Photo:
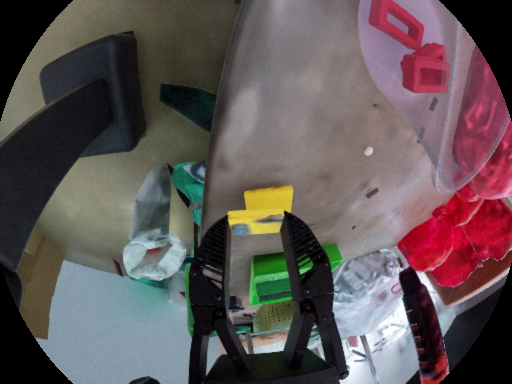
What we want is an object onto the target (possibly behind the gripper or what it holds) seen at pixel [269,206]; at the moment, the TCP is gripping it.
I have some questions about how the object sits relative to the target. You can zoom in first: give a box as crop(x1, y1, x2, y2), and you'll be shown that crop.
crop(180, 120, 340, 280)
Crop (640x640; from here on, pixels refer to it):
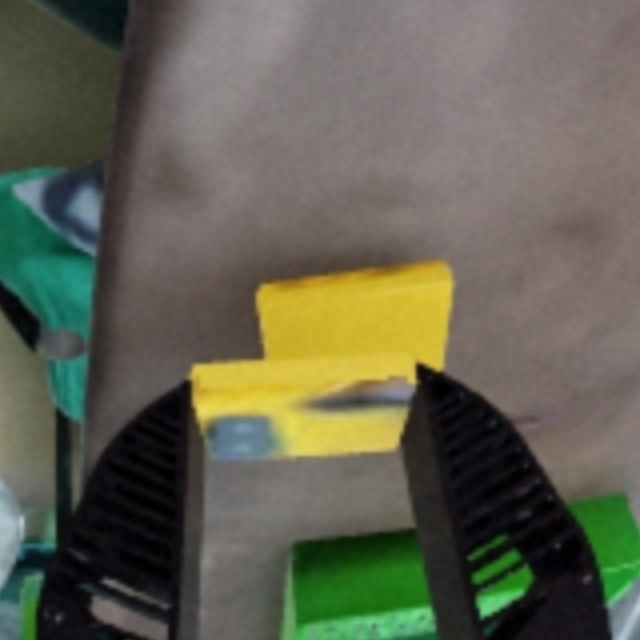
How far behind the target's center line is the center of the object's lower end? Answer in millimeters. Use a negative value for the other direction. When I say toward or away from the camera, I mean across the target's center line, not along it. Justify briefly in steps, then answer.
Leading end at [302, 395], target at [359, 345]
Gap along the axis ≈ 13.8 mm
Pushed straight on, it lands at [293, 342]
Its miss has a component of 16.5 px toward the viewer
Scale that way ≈ 3.03 px/mm
Offset = 16.5 / 3.03 = 5.4 mm
Answer: -5.4
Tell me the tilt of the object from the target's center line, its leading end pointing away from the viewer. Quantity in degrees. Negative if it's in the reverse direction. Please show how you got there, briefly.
Leading end at [302, 395]
10 mm back along its center line: [305, 442]
If it were straight, that would be at [309, 438]
The difference has a component of 4.5 px away from the viewer
At about 2.85 px/mm, that's 4.5 / 2.85 = 1.6 mm
Its tail end leans asin(1.6 / 10) = 9° that way, so its leading end points toward the viewer
Answer: -9
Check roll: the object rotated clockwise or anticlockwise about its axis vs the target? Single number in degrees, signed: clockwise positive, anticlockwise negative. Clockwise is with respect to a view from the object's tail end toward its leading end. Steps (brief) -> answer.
Across its leading end, its midline runs from [200, 400] to [403, 389]
Matched to the target, that would run from [200, 402] to [403, 387]
So it's rolled about 2° clockwise
Answer: 2
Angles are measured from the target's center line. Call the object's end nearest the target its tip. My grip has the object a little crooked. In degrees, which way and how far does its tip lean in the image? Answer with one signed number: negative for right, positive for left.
-6°
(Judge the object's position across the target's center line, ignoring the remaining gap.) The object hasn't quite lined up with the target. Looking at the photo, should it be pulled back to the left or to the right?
It should be pulled back to the right.
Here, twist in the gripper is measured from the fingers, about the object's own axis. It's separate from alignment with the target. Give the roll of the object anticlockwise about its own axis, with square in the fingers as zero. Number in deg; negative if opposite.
0
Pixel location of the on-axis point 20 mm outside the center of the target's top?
[377, 422]
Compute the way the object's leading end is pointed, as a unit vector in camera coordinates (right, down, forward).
[-0.06, -0.82, 0.57]
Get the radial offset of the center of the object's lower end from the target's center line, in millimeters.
14.5
